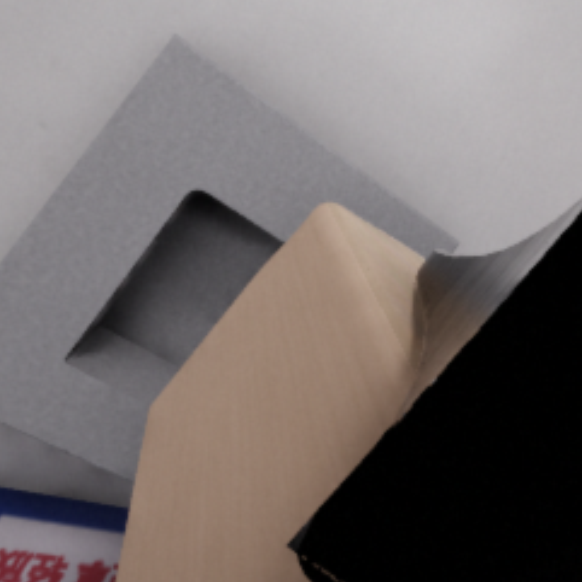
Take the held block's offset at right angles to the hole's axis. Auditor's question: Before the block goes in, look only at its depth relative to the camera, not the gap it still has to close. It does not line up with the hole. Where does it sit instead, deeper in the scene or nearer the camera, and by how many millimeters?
Nearer the camera, 5 mm
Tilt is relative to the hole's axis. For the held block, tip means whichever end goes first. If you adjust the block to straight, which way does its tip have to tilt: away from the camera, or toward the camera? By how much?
Away from the camera, 14.6 degrees
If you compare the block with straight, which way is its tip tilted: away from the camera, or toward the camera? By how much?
Toward the camera, 14.6 degrees
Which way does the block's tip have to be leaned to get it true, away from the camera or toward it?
Away
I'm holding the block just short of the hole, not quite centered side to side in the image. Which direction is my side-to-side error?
Rightward.
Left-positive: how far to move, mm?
30 mm
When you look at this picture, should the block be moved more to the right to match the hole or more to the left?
left
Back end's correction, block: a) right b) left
b
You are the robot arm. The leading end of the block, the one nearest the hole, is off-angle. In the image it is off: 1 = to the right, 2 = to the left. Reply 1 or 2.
2
